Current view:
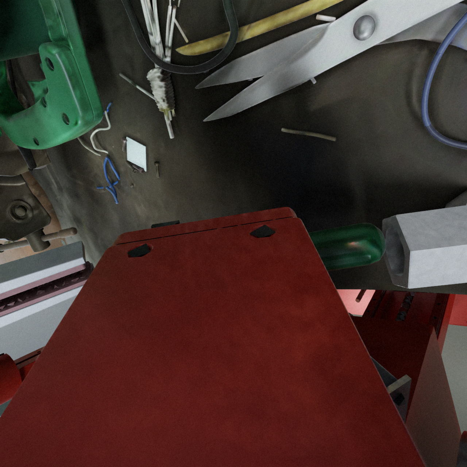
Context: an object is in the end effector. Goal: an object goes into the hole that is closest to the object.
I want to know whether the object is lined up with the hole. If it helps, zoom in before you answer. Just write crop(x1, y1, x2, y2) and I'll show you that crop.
crop(310, 170, 420, 280)
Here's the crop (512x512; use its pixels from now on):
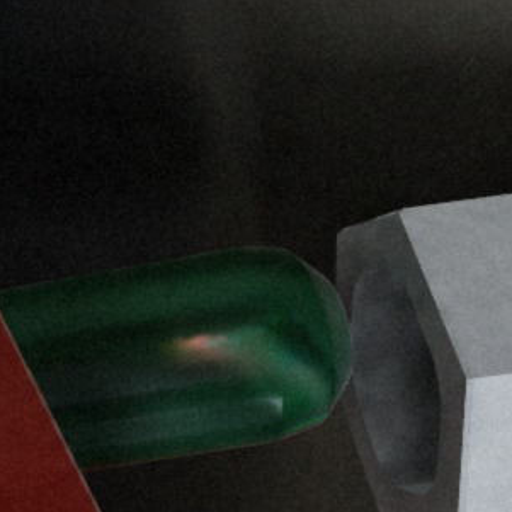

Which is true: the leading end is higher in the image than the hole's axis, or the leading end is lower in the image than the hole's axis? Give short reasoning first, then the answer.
Leading end at (337, 330), hole at (392, 380)
Gap along the axis ≈ 4.3 mm
Pushed straight in, it lands at (371, 326)
Its miss has a component of 56.8 px toward the top of the picture
Scale that way ≈ 7.7 px/mm
Offset = 56.8 / 7.7 = 7.4 mm
So: higher

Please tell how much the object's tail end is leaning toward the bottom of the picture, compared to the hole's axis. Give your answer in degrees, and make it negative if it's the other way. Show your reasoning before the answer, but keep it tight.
Leading end at (337, 330)
30 mm back along its center line: (110, 367)
If it were straight, that would be at (106, 359)
The difference has a component of 8.6 px toward the bottom of the picture
At about 7.45 px/mm, that's 8.6 / 7.45 = 1.2 mm
Its tail end leans asin(1.2 / 30) = 2° that way, so its leading end points toward the top of the picture
So: 2

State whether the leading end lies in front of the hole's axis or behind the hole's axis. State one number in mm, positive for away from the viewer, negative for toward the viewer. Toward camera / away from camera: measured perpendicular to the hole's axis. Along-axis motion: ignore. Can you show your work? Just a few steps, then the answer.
Leading end at (337, 330), hole at (392, 380)
Gap along the axis ≈ 4.3 mm
Pushed straight in, it lands at (371, 326)
Its miss has a component of 11.4 px away from the viewer
Scale that way ≈ 2.66 px/mm
Offset = 11.4 / 2.66 = 4.3 mm
So: 4.3

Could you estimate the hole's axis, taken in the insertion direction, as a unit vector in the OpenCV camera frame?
[0.98, -0.13, -0.13]

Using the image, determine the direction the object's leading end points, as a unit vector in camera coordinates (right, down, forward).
[0.98, -0.17, -0.07]

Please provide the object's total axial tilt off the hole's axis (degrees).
4°

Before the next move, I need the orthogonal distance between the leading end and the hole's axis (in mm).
8.5 mm
